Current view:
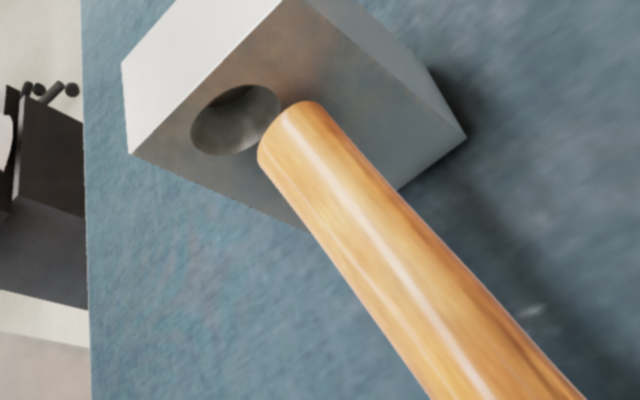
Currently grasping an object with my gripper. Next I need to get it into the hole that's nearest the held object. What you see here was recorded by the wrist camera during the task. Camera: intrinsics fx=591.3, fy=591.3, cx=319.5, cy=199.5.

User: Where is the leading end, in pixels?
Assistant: [289, 134]

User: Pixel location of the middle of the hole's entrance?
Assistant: [235, 122]

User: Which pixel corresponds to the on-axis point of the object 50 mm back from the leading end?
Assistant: [369, 229]

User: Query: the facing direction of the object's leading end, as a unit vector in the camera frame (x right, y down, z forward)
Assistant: [-0.48, -0.59, 0.65]

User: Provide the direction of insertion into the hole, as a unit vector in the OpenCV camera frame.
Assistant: [-0.25, -0.75, 0.61]

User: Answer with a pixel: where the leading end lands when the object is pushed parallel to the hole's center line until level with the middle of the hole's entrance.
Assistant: [282, 114]

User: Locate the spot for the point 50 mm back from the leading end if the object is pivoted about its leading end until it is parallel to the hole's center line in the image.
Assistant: [329, 257]

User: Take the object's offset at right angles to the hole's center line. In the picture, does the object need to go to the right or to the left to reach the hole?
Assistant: It needs to go to the left.

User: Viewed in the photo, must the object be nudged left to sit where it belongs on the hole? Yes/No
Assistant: Yes

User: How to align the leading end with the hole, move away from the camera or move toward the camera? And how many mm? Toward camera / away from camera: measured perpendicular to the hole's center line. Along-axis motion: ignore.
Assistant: toward, 2 mm

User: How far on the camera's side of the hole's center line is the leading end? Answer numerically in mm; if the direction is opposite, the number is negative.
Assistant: -2

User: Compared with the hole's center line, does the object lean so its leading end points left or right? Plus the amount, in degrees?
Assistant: left, 15°

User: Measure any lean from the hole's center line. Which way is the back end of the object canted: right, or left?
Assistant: It's canted right.

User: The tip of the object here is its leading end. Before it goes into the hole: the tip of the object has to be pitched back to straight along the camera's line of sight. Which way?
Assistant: Toward the lens

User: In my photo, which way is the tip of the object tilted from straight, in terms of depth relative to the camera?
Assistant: Away from the camera
